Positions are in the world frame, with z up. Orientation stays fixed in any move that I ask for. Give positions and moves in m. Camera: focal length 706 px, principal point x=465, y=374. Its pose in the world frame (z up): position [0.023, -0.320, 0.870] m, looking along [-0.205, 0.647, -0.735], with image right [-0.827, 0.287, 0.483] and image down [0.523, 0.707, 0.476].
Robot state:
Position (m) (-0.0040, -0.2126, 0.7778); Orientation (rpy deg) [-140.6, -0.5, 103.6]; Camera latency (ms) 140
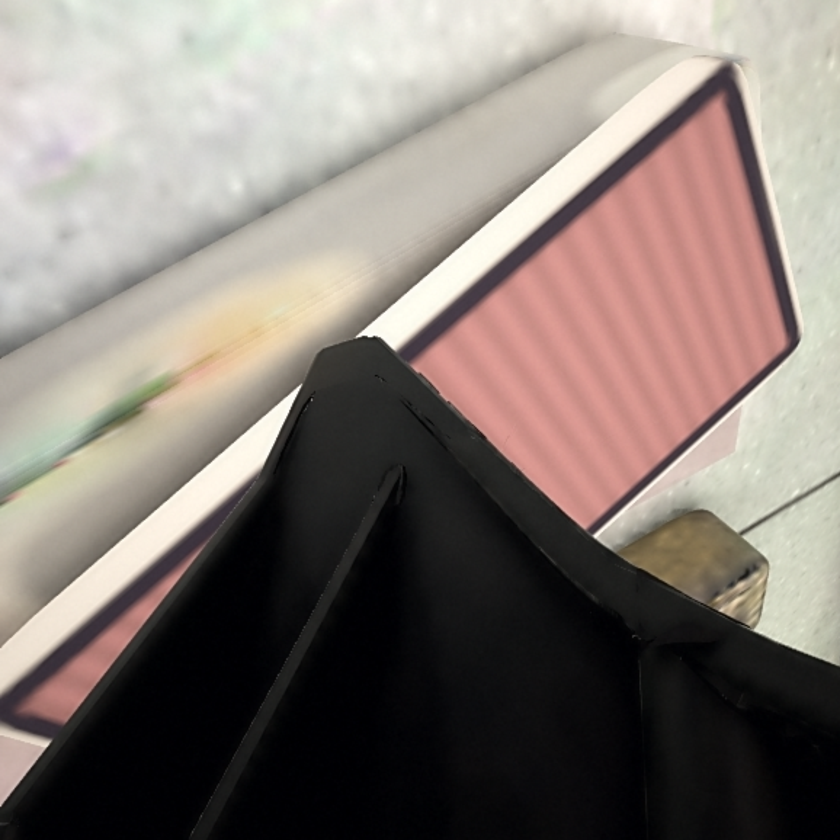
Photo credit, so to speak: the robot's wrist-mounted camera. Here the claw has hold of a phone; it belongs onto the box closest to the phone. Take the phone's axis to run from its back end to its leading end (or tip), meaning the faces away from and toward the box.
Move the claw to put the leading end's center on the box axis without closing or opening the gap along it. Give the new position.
(-0.0041, -0.2162, 0.7778)
